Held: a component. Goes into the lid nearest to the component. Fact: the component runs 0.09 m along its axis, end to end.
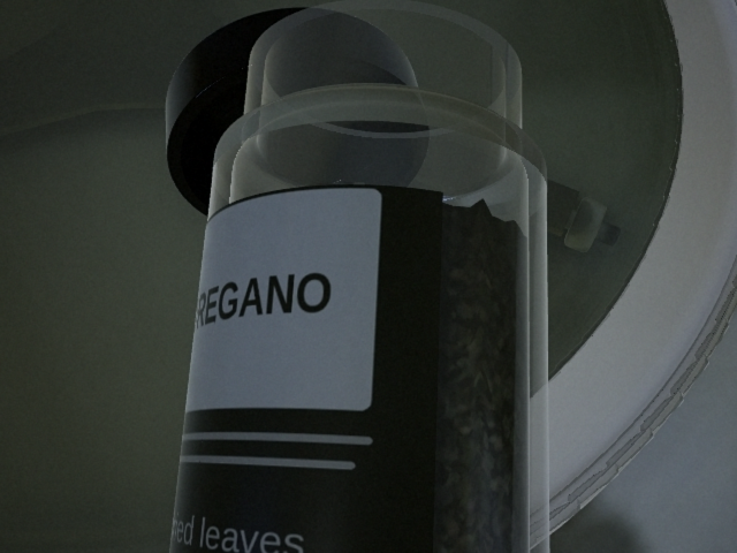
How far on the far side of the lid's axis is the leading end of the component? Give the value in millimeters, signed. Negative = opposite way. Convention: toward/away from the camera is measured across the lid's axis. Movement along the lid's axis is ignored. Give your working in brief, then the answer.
Leading end at x=384, y=80, lid at x=301, y=158
Gap along the axis ≈ 9.2 mm
Pushed straight in, it lands at x=373, y=36
Its miss has a component of 105.0 px to the near side
Scale that way ≈ 4.6 px/mm
Offset = 105.0 / 4.6 = 22.8 mm
Answer: -22.8
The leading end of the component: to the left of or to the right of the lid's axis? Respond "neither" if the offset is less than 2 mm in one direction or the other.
Right
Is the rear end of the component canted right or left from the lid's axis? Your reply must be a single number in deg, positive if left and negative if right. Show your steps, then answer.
Leading end at x=384, y=80
50 mm back along its center line: x=365, y=448
If it were straight, that would be at x=470, y=413
The difference has a component of 107.3 px left
At about 8.83 px/mm, that's 107.3 / 8.83 = 12.2 mm
Its rear end leans asin(12.2 / 50) = 14° that way, so its leading end points right
Answer: 14
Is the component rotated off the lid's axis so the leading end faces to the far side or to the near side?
Near side
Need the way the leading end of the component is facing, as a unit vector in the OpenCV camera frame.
[0.05, -0.96, 0.26]
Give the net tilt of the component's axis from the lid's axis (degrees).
22
